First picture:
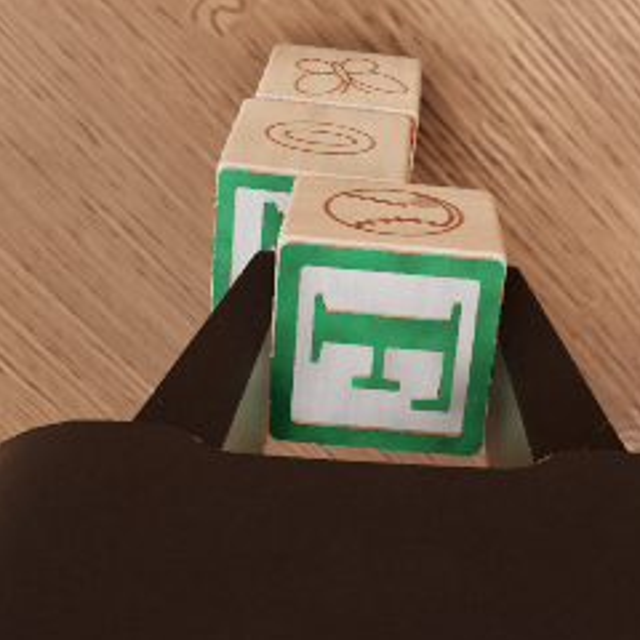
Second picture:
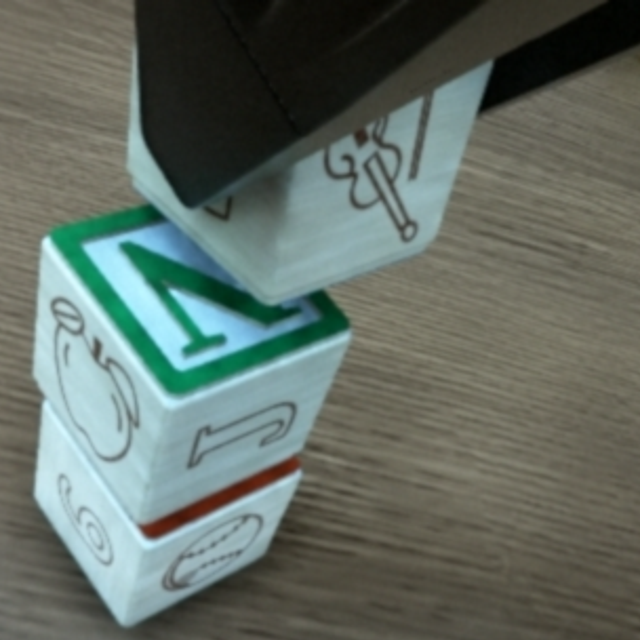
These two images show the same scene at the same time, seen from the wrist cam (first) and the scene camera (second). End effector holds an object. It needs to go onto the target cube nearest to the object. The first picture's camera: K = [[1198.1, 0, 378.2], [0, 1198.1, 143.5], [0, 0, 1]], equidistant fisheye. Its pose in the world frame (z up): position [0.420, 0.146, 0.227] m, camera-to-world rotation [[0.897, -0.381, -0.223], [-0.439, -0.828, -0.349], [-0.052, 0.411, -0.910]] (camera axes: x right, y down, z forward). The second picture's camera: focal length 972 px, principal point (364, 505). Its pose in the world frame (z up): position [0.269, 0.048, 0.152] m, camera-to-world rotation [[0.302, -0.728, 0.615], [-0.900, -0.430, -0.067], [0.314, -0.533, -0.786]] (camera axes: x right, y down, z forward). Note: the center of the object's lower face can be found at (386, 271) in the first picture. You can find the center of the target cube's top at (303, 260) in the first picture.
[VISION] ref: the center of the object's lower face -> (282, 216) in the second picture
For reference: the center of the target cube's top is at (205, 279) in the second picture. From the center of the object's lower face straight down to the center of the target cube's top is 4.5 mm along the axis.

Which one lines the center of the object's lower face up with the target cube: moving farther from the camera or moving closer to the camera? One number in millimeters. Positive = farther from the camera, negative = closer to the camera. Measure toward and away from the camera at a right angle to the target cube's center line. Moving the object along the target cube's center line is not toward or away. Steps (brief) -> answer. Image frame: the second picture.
The second picture: leading end at (282, 216), target cube at (205, 279)
The first picture: leading end at (386, 271), target cube at (303, 260)
Let g be the gap along the axis, d the offset away from the second picture's camera, and s the offset to the right in the second picture
s ≈ 7.2 mm
In the second picture it looks 10.8 mm out along the axis: 0.73 g + 0.69 d - 0.03 s = 10.8
In the first picture it looks -1.1 mm out along the axis: 0.51 g - 0.66 d + 0.56 s = -1.1
Solving: g = 4.5 mm, d = 11.2 mm
Answer: -11.2

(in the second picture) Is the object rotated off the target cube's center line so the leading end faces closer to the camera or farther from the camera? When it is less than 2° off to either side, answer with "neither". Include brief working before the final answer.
If it were straight, the object would be seen about 51° from end-on
It's seen about 58° from end-on
Its back end leans 58 - 51 = 7° farther from the camera, so its leading end points closer to the camera
Answer: closer

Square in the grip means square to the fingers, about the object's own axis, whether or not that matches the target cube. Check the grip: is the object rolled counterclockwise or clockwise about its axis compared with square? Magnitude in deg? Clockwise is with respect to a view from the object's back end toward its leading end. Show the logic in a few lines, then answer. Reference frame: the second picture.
Across its leading end, its midline runs from (215, 159) to (354, 278)
Square in the fingers, that would run from (213, 160) to (356, 277)
So it's rolled about 1° clockwise
Answer: clockwise, 1°

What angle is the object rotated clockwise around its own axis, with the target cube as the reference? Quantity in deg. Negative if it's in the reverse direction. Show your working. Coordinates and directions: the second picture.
Across its leading end, its midline runs from (215, 159) to (354, 278)
Matched to the target cube, that would run from (218, 159) to (352, 278)
So it's rolled about 2° counterclockwise
Answer: -2

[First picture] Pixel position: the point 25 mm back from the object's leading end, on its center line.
(383, 339)

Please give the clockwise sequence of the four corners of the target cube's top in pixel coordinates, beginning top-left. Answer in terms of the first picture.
(217, 167), (405, 190), (384, 346), (210, 325)

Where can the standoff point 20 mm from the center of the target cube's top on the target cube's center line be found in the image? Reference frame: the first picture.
(288, 329)

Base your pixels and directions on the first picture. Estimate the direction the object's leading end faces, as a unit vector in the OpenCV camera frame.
[0.02, -0.27, 0.96]

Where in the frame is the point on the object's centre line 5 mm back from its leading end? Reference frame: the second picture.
(288, 182)

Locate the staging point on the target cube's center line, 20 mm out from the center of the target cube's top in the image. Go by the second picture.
(238, 151)

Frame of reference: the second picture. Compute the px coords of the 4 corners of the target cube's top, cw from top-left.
(43, 229), (232, 181), (356, 326), (171, 398)

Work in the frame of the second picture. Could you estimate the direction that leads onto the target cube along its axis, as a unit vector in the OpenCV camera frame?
[-0.31, 0.53, 0.79]

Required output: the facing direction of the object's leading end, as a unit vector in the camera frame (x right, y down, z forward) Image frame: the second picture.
[-0.23, 0.65, 0.73]

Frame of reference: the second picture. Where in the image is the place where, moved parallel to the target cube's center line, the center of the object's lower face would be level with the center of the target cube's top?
(274, 241)

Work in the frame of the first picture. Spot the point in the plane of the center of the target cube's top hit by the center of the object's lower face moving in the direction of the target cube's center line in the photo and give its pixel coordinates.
(387, 256)

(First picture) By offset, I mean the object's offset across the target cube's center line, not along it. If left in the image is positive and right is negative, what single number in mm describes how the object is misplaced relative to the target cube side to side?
-13.0 mm

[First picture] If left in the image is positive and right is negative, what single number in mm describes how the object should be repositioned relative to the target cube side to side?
+13.0 mm

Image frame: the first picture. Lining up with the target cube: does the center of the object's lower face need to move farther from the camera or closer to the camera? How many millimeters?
farther, 3.0 mm
